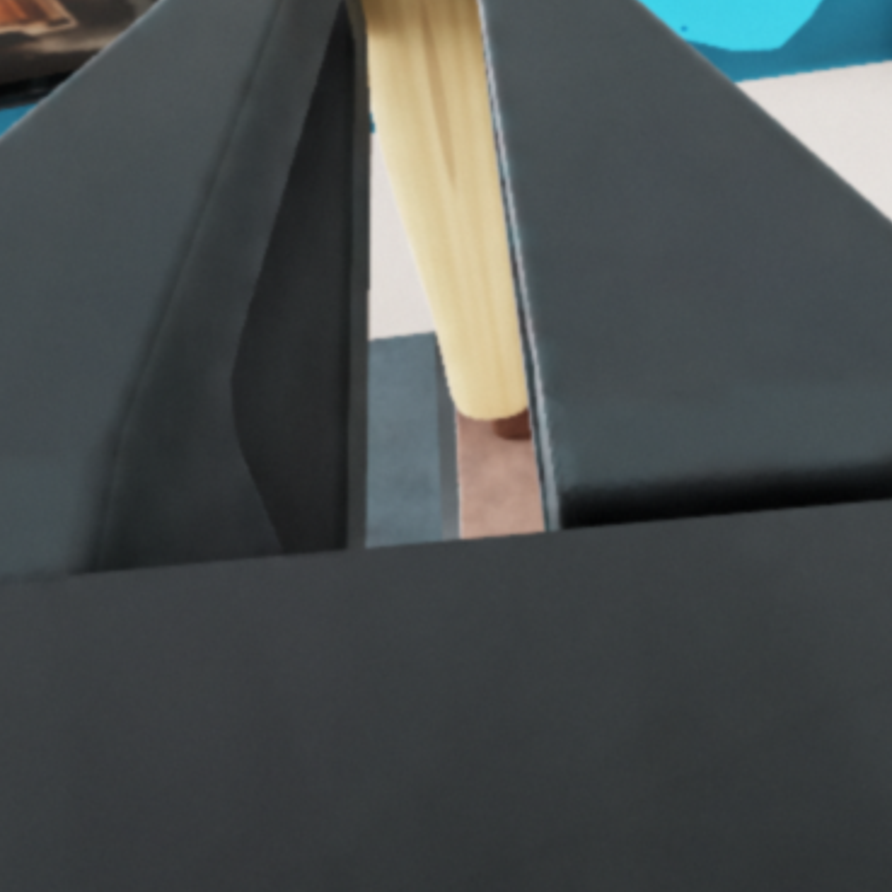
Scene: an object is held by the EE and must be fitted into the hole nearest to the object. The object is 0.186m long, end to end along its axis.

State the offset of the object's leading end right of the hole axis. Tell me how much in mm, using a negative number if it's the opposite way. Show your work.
Leading end at (495, 410), hole at (539, 412)
Gap along the axis ≈ 6.7 mm
Pushed straight in, it lands at (497, 430)
Its miss has a component of 43.3 px left
Scale that way ≈ 7.44 px/mm
Offset = 43.3 / 7.44 = 5.8 mm
Answer: -5.8
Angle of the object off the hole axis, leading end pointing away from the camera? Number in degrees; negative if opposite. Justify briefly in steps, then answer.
If it were straight, the object would be seen about 23° from end-on
It's seen about 24° from end-on
Its back end leans 24 - 23 = 1° farther from the camera, so its leading end points closer to the camera
Answer: -1
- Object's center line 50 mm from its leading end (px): (462, 217)
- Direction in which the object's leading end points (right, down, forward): [0.00, 0.55, 0.83]
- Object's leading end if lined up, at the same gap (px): (537, 392)
